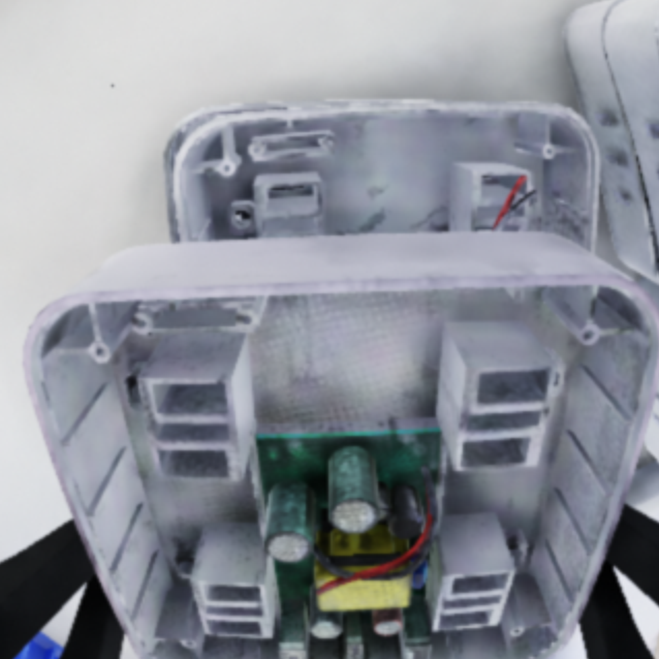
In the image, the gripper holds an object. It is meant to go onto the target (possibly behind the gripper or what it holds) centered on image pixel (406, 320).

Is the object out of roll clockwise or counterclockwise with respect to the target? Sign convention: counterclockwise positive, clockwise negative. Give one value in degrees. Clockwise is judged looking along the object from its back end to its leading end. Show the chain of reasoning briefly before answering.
Across its leading end, its midline runs from [124, 467] to [569, 451]
Matched to the target, that would run from [126, 472] to [570, 446]
So it's rolled about 1° clockwise
=> -1
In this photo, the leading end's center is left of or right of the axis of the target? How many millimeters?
21.2 mm left
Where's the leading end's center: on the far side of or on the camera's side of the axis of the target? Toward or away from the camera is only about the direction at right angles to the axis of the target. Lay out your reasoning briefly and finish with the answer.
Leading end at [348, 468], target at [406, 320]
Gap along the axis ≈ 23.7 mm
Pushed straight on, it lands at [336, 406]
Its miss has a component of 59.2 px away from the camera
Scale that way ≈ 3.85 px/mm
Offset = 59.2 / 3.85 = 15.4 mm
=> far side
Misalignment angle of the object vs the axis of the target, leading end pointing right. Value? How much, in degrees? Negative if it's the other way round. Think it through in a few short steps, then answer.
Leading end at [348, 468]
20 mm back along its center line: [351, 539]
If it were straight, that would be at [361, 539]
The difference has a component of 9.6 px left
At about 5.9 px/mm, that's 9.6 / 5.9 = 1.6 mm
Its back end leans asin(1.6 / 20) = 5° that way, so its leading end points right
=> 5
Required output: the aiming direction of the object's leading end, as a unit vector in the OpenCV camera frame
[-0.01, -0.37, 0.93]
